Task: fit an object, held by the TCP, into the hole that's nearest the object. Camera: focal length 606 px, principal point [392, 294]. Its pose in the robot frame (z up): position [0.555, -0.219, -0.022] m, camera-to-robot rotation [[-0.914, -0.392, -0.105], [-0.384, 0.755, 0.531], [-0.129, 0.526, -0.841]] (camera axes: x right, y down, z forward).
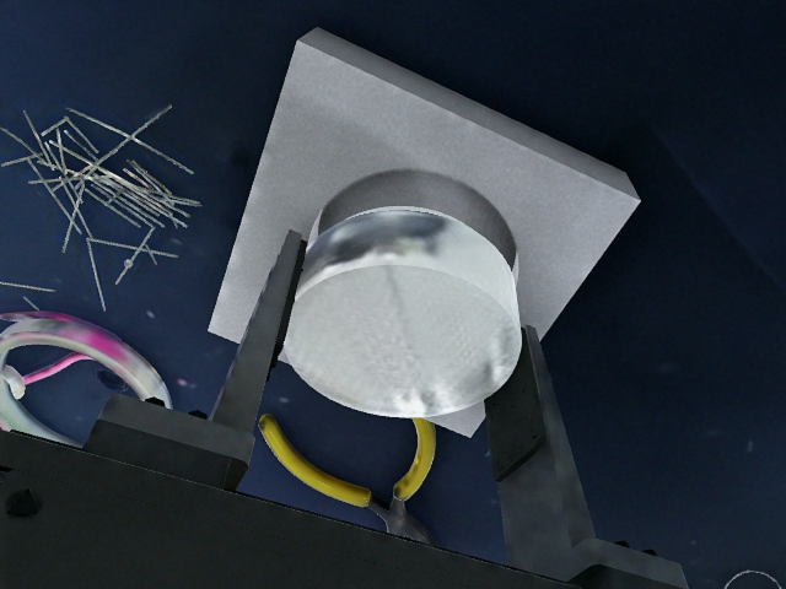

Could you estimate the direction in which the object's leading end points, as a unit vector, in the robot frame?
[0.14, -0.19, -0.97]
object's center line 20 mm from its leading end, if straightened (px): [396, 315]
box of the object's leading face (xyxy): [311, 205, 499, 342]
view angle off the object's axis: 44 deg
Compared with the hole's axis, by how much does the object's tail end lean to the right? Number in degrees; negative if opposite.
+6
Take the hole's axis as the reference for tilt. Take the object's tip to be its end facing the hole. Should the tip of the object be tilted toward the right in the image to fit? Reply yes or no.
yes
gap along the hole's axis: 8.1 mm
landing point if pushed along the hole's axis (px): [407, 269]
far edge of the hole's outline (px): [392, 351]
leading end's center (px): [404, 281]
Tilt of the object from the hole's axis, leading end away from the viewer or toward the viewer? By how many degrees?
12 deg toward
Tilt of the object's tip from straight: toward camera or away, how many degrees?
Toward, 12°
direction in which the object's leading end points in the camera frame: [0.07, -0.71, 0.70]
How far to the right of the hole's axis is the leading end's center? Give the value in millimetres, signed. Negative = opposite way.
-1.2
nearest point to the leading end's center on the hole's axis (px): [408, 282]
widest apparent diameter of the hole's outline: 213 px
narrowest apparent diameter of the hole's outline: 184 px
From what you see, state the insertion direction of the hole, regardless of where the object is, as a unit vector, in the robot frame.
[0.00, 0.00, -1.00]
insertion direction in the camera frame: [0.13, -0.53, 0.84]
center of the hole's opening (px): [410, 270]
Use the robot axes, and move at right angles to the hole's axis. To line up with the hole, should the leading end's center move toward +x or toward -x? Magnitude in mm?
1.2 mm -x
